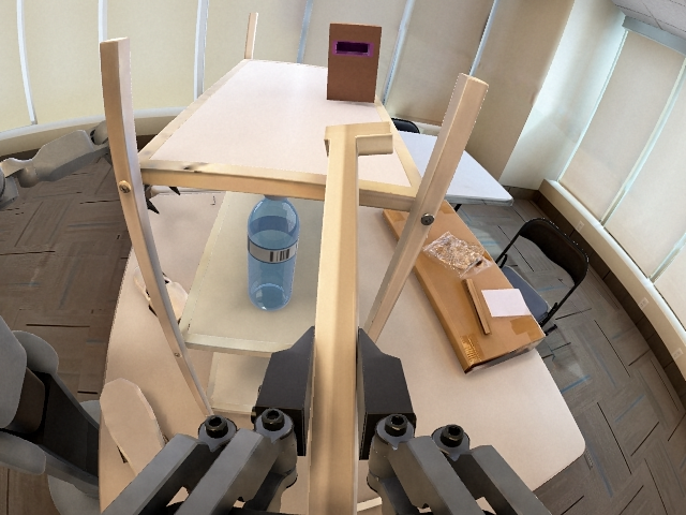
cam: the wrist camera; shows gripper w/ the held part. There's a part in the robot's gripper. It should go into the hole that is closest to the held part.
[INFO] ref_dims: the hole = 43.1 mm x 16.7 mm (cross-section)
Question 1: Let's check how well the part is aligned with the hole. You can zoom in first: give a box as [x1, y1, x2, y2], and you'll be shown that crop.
[110, 0, 490, 380]
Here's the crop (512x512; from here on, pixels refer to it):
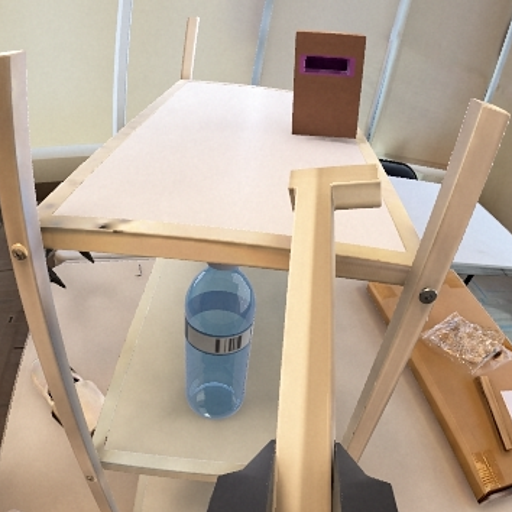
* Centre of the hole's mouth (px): (327, 65)
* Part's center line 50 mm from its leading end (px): (336, 247)
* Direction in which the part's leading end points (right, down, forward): [0.02, -0.83, 0.55]

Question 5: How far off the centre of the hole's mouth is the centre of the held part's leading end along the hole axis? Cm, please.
Unclear when looking along the axis: roughly 20.30 to 24.90 cm. A side view would help.
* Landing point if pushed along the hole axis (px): (324, 91)
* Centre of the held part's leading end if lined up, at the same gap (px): (342, 125)

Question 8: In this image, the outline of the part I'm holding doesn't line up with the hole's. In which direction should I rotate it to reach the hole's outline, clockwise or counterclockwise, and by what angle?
Clockwise, 10°.

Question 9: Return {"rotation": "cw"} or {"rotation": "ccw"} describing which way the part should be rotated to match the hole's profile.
{"rotation": "cw"}

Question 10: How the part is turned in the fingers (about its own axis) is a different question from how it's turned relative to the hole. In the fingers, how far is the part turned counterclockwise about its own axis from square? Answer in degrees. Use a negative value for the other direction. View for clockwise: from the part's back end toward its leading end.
10

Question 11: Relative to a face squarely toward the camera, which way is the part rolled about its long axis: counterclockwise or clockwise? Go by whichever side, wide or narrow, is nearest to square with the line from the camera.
Counterclockwise

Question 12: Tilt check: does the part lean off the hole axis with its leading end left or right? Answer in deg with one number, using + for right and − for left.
2

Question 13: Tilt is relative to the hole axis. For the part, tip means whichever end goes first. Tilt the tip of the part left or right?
Left

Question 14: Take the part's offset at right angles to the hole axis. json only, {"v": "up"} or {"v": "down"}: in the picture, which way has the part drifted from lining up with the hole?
{"v": "down"}

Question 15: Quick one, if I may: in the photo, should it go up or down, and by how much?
Up, 27.2 mm

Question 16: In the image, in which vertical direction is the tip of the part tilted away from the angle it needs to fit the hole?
Up
